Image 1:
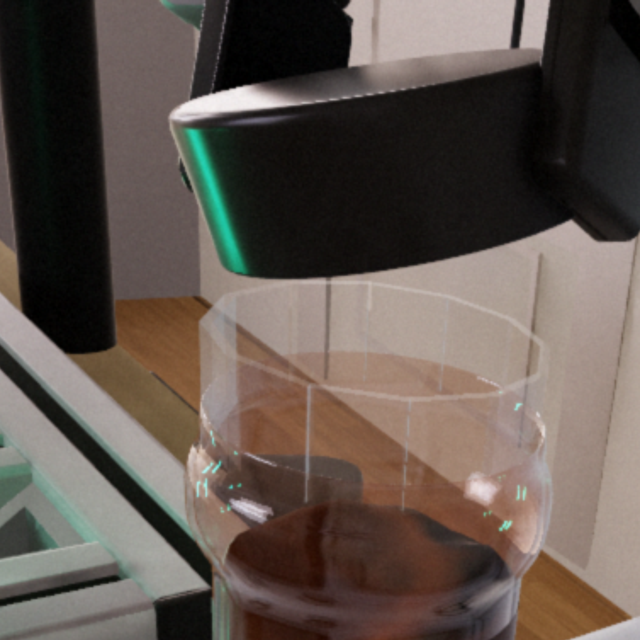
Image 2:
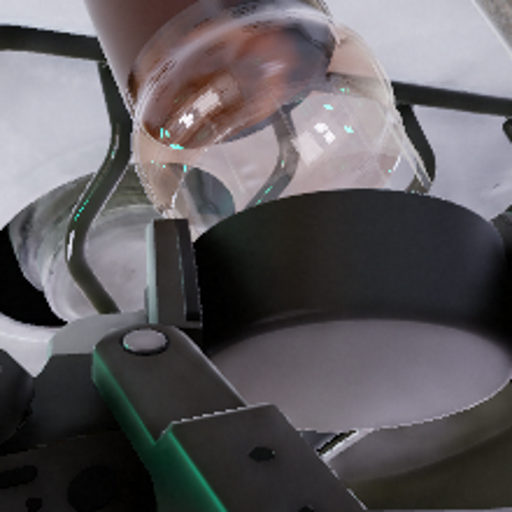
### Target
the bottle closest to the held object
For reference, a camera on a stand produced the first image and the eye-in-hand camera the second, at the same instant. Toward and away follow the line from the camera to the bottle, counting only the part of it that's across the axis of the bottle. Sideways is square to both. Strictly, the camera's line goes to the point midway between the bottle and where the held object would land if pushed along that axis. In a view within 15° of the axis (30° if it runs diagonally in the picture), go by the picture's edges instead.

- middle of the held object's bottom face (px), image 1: [417, 224]
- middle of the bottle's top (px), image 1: [387, 334]
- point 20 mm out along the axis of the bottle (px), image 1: [395, 186]
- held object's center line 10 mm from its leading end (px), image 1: [394, 148]
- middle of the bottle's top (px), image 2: [314, 232]
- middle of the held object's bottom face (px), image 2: [340, 267]
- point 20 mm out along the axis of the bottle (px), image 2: [363, 328]
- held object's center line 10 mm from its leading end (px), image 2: [345, 326]
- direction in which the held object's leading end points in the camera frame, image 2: [0.00, -0.87, 0.50]
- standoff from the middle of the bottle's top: 13 mm
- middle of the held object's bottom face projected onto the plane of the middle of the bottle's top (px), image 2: [307, 203]
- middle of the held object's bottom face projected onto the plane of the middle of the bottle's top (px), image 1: [411, 315]
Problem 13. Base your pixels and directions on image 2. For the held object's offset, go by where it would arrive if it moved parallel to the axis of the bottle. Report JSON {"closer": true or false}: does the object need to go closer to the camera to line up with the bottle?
{"closer": false}
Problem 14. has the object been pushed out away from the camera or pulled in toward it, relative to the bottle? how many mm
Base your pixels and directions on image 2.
pulled in toward the camera, 9 mm
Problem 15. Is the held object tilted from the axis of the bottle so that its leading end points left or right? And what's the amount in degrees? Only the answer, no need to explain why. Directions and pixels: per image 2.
20 deg right
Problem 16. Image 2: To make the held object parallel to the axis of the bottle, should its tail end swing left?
no
